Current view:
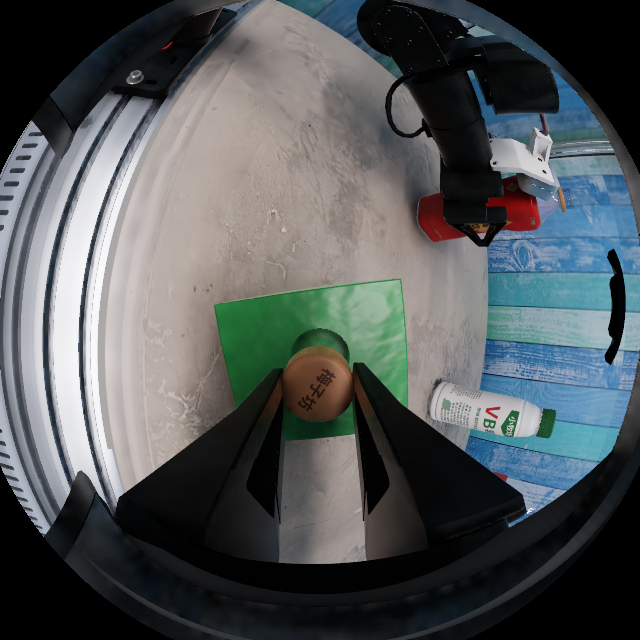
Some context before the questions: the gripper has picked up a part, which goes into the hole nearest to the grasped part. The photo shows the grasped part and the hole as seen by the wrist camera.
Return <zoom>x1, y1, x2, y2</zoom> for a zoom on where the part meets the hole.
<zoom>260, 300, 390, 430</zoom>
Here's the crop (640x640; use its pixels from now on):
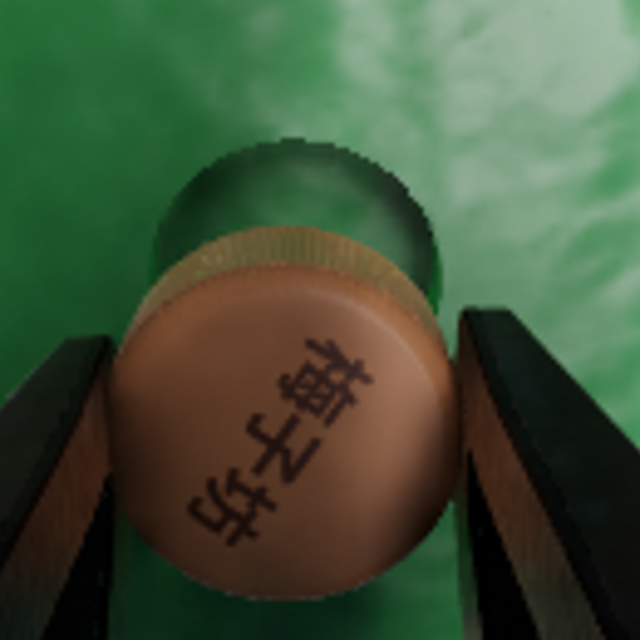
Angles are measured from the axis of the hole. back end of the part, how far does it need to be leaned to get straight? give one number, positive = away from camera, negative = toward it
+4°
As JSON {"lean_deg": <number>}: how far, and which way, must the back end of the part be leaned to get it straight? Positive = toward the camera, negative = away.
{"lean_deg": -4}
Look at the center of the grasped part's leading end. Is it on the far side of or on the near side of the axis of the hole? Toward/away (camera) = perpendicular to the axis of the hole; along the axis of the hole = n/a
far side
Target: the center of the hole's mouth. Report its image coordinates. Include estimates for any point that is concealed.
(294, 284)
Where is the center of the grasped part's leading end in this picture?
(285, 386)
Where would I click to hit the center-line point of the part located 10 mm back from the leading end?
(283, 425)
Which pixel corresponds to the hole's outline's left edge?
(147, 276)
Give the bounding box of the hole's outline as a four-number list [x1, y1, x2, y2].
[148, 140, 441, 418]
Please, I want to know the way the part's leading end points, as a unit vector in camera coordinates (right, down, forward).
[0.01, -0.09, 1.00]
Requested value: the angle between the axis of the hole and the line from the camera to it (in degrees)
18
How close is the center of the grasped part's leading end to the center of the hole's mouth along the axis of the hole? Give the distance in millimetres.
23.8 mm
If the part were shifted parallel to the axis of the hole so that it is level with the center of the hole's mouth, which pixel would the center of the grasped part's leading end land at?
(289, 304)
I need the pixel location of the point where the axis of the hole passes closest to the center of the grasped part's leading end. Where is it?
(290, 363)
